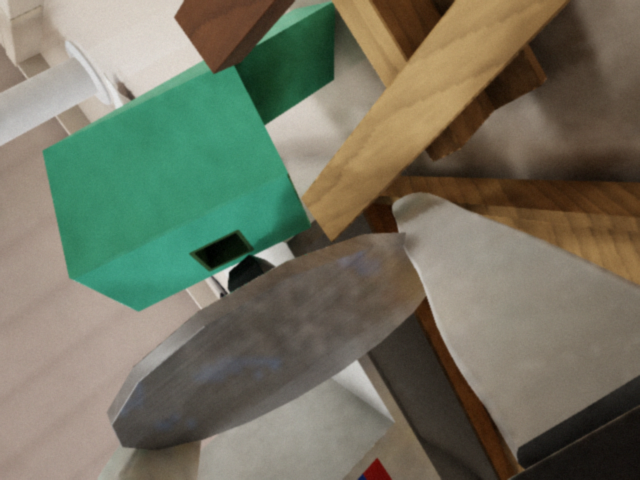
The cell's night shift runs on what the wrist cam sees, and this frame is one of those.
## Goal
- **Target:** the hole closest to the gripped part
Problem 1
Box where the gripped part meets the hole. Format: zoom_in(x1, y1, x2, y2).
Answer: zoom_in(120, 190, 320, 390)
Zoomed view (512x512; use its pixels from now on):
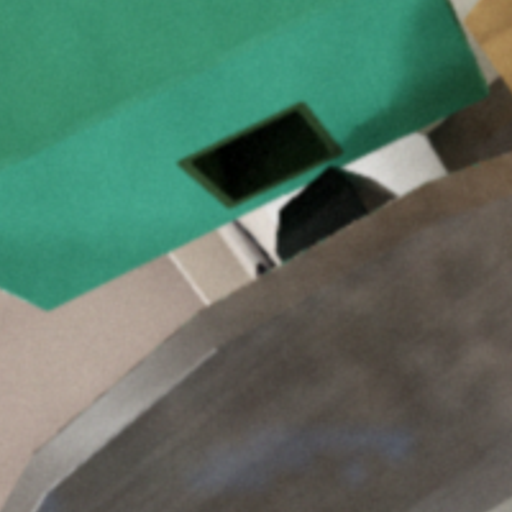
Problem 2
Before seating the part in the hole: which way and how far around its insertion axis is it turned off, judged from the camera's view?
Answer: counterclockwise 19.4°
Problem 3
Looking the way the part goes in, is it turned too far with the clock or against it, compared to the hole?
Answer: Against it
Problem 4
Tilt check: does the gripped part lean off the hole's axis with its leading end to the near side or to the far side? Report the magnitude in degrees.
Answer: 2.3° to the far side
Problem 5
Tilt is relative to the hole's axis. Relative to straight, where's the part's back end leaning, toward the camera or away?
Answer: It's leaning toward the camera.
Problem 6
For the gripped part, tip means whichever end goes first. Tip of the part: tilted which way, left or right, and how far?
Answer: 5.1° to the left
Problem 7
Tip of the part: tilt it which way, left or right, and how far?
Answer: 5.1° to the right
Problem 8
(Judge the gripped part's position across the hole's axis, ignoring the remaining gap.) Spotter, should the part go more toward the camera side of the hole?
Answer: Yes
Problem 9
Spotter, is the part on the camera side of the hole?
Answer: No
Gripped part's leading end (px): (325, 192)
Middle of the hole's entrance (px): (264, 157)
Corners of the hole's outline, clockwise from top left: (188, 161), (296, 109), (333, 153), (234, 202)
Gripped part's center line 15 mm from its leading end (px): (394, 321)
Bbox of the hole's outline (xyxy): [188, 109, 333, 202]
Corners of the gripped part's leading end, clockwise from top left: (268, 211), (330, 158), (379, 174), (320, 224)
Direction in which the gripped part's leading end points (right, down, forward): [-0.49, -0.75, 0.44]
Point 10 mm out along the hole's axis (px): (300, 249)
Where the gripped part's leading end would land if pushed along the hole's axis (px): (314, 165)
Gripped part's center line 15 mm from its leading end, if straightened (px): (381, 330)
